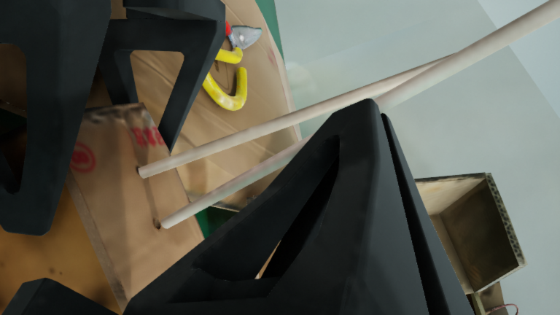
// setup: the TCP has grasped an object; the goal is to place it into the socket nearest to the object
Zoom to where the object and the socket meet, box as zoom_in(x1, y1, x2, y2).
zoom_in(120, 140, 240, 260)
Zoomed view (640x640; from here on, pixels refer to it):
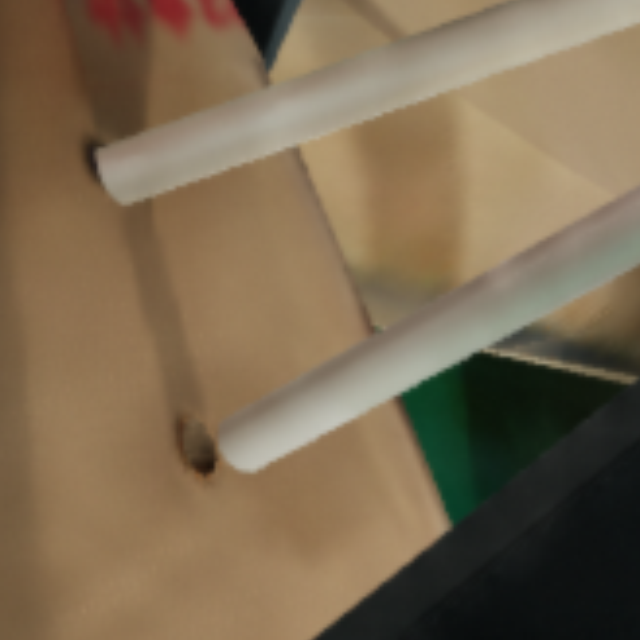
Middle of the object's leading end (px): (238, 445)
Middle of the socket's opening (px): (199, 447)
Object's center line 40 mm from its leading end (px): (585, 254)
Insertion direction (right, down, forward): [-0.91, 0.32, 0.24]
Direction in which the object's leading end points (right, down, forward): [-0.72, 0.40, 0.56]
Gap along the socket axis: 4.3 mm
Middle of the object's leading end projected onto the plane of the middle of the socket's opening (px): (189, 461)
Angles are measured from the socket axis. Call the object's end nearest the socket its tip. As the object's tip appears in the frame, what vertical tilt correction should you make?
Tip tilted up
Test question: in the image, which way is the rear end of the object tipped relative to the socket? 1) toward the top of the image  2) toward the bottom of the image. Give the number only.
1
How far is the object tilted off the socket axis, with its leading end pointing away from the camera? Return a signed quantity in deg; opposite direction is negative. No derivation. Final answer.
20.7
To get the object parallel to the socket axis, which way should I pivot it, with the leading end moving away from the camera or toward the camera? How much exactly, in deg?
Toward, 20.7°
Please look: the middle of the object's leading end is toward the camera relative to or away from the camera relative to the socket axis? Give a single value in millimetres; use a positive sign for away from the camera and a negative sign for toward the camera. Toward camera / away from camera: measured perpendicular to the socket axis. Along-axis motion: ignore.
-1.9
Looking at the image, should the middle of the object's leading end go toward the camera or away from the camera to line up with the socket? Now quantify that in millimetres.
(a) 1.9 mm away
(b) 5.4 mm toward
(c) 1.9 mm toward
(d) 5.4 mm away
a
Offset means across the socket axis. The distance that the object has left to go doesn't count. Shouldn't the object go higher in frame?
Yes
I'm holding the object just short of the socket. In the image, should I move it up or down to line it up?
up
